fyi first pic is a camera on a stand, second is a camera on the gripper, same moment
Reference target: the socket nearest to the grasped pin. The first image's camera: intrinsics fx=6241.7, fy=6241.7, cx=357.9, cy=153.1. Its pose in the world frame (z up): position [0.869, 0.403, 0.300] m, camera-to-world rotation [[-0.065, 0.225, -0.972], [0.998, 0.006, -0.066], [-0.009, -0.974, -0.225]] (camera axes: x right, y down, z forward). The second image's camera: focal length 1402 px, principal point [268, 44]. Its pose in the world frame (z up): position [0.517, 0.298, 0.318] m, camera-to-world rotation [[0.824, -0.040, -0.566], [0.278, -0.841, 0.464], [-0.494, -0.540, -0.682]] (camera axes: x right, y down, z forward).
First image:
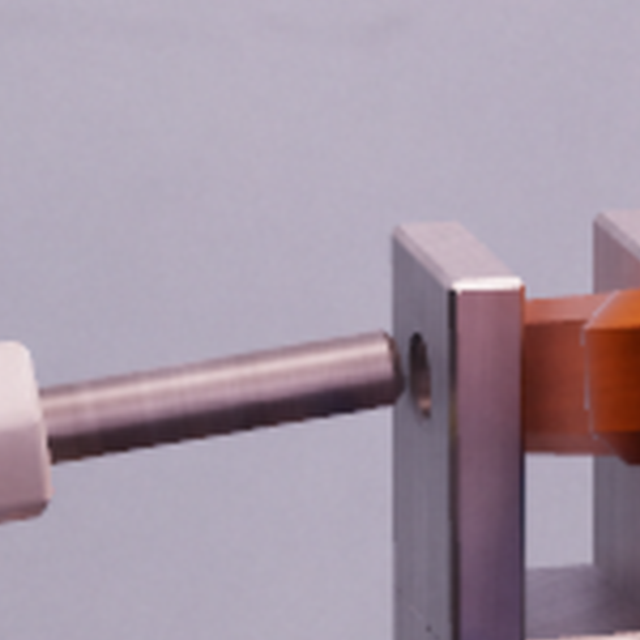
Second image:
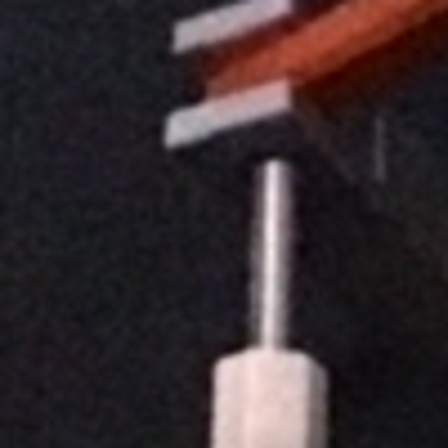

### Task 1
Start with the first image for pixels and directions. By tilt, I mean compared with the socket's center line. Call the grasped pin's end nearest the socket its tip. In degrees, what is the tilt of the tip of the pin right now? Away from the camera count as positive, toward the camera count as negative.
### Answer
-5.4°
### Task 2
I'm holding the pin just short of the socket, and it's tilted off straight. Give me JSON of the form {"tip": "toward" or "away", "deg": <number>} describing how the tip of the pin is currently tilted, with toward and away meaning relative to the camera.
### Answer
{"tip": "toward", "deg": 5.4}
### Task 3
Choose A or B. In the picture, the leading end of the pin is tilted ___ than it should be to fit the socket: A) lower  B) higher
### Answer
B
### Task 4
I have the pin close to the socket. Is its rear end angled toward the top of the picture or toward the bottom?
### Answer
Bottom
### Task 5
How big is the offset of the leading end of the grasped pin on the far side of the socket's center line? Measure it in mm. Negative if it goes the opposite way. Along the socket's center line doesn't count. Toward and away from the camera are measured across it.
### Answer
-5
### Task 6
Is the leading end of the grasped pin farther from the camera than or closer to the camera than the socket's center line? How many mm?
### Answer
closer, 5 mm
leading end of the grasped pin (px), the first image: [398, 365]
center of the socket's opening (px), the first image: [422, 379]
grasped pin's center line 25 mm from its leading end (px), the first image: [78, 420]
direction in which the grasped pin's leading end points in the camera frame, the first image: [0.98, -0.16, 0.12]
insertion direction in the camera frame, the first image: [0.98, -0.06, 0.21]
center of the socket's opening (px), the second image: [260, 164]
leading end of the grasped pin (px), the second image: [277, 165]
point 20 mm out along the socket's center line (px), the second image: [255, 291]
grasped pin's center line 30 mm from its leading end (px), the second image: [271, 379]
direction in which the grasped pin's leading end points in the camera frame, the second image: [0.03, -0.87, 0.49]
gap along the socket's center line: 3 mm
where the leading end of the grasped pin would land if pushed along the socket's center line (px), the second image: [277, 149]
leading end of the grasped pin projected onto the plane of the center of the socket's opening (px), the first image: [434, 363]
